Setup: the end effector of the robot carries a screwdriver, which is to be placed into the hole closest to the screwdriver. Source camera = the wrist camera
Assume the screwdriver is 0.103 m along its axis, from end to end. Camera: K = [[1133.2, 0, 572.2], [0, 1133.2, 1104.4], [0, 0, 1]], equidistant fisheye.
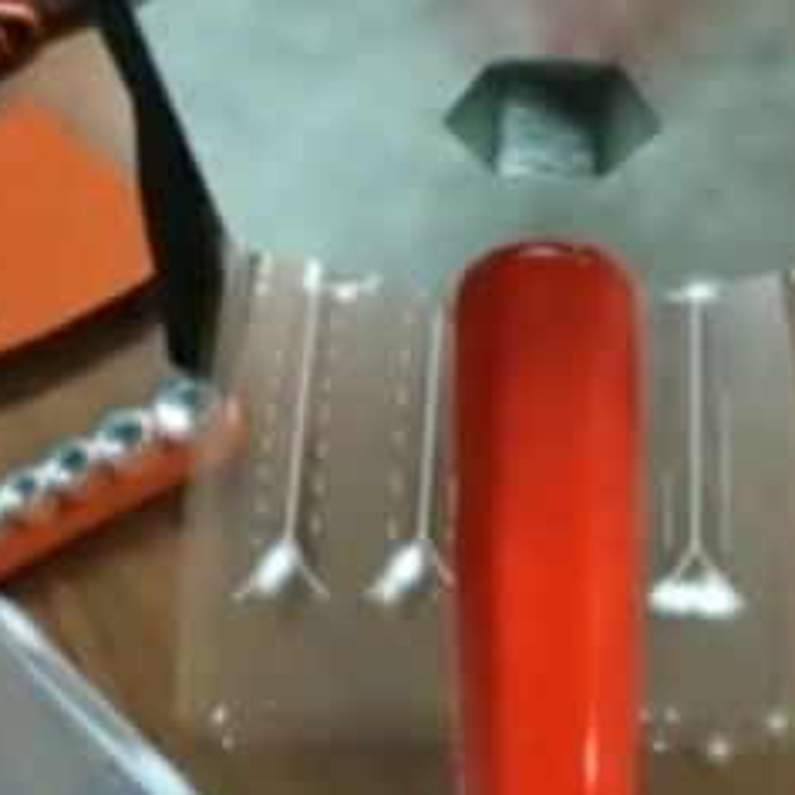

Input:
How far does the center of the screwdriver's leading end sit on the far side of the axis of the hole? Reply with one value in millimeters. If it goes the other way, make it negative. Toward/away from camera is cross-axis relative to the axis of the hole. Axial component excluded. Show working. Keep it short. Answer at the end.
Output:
Leading end at [547, 255], hole at [552, 121]
Gap along the axis ≈ 10.3 mm
Pushed straight in, it lands at [550, 146]
Its miss has a component of 24.6 px to the far side
Scale that way ≈ 8.81 px/mm
Offset = 24.6 / 8.81 = 2.8 mm
So: 2.8
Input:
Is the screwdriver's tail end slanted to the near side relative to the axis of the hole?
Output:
No
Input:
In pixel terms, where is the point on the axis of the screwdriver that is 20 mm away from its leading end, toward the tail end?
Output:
[545, 536]
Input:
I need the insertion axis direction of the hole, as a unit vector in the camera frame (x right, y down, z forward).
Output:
[0.01, -0.99, -0.13]
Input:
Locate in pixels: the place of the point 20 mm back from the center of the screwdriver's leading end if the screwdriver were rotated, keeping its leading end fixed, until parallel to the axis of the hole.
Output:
[541, 518]
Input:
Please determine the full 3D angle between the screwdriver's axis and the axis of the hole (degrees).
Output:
13
